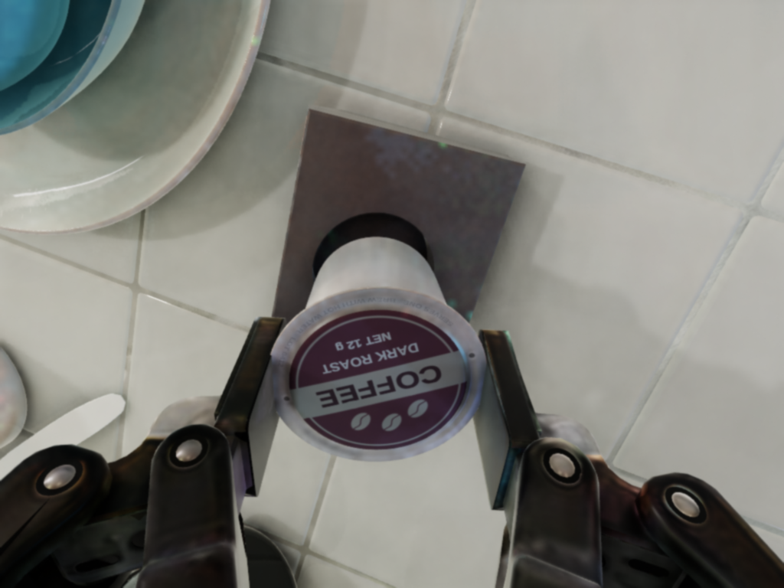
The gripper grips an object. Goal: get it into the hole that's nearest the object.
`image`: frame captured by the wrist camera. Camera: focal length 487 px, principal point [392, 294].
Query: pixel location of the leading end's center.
[375, 290]
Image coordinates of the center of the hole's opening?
[374, 272]
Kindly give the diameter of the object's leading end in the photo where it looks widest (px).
119 px
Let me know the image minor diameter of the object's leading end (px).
104 px
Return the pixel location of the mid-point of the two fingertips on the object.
[379, 347]
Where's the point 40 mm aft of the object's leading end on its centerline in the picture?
[377, 370]
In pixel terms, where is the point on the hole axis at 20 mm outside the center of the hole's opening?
[382, 298]
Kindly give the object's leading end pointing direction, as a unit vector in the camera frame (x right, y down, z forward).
[-0.04, -0.48, 0.87]
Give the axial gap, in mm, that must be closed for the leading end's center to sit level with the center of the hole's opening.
9 mm
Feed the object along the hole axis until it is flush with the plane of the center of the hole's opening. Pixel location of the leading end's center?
[372, 279]
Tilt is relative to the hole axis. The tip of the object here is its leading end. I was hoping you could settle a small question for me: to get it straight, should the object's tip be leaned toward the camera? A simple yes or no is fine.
No
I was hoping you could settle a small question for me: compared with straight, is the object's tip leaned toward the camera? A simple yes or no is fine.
Yes
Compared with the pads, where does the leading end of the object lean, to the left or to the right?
left
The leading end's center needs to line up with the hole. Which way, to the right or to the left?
right
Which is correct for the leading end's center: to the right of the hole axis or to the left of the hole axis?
left
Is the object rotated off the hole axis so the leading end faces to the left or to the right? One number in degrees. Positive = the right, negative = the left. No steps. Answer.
+7
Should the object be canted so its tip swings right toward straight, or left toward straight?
Left
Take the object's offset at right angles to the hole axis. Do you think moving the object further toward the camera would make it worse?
No
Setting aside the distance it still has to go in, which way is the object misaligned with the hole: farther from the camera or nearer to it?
Farther
